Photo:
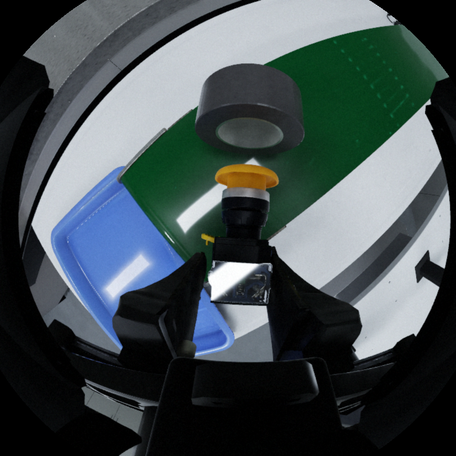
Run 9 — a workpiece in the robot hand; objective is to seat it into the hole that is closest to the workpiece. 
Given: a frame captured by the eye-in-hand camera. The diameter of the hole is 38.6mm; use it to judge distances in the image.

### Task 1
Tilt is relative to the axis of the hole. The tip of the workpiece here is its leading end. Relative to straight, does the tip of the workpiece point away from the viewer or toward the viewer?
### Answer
away

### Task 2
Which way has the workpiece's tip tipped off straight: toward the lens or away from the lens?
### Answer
Away from the lens, by 3°.

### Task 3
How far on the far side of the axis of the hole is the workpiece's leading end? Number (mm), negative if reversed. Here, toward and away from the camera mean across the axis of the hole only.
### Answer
3.6

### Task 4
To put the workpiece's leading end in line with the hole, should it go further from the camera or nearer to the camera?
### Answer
Nearer
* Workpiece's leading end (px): (247, 172)
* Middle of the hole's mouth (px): (249, 135)
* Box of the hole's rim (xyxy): [218, 119, 280, 147]
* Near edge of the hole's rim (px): (250, 119)
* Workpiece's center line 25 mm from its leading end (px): (244, 213)
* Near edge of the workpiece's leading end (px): (247, 161)
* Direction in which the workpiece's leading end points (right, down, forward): [0.07, -1.00, 0.03]
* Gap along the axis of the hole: 23.8 mm
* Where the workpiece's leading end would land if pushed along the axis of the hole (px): (249, 138)
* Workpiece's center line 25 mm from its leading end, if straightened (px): (244, 213)
